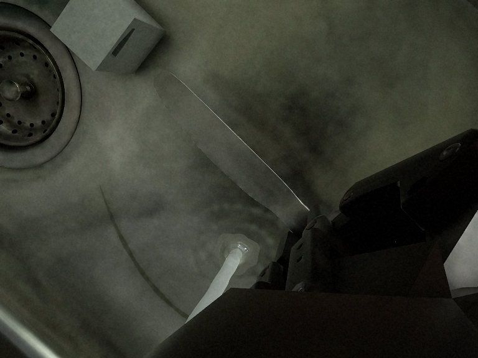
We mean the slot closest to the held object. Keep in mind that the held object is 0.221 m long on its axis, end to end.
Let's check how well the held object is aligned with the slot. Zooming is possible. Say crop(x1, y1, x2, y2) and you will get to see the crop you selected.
crop(60, 0, 240, 180)
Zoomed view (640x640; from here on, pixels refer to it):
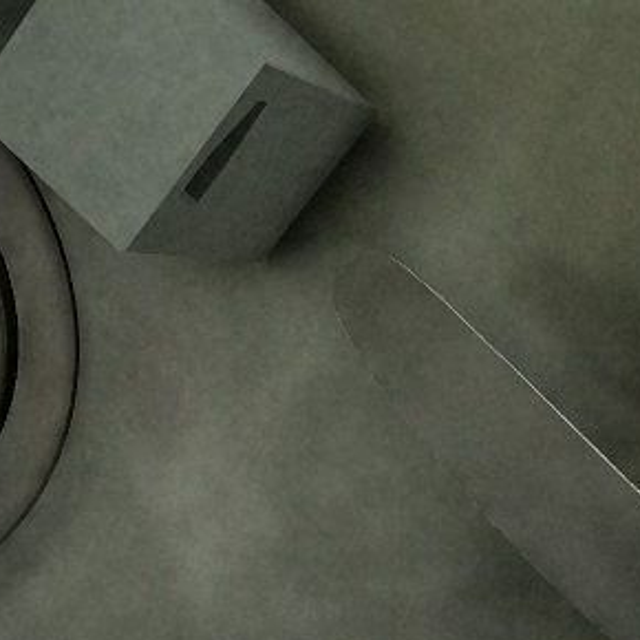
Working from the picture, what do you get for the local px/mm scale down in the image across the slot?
6.7
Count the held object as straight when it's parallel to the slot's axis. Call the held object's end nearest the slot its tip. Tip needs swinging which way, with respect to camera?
Toward the camera.
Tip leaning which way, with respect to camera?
Away from the camera.
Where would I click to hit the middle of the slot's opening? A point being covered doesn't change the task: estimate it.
(222, 153)
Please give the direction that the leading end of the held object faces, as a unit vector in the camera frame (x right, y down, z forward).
[-0.70, -0.71, 0.11]
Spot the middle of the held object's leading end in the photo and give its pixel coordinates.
(340, 266)
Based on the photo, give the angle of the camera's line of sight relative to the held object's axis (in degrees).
64
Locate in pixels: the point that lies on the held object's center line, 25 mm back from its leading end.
(455, 382)
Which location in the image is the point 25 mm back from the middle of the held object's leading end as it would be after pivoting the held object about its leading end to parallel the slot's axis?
(464, 384)
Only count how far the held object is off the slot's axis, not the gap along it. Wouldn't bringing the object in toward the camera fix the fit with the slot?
No
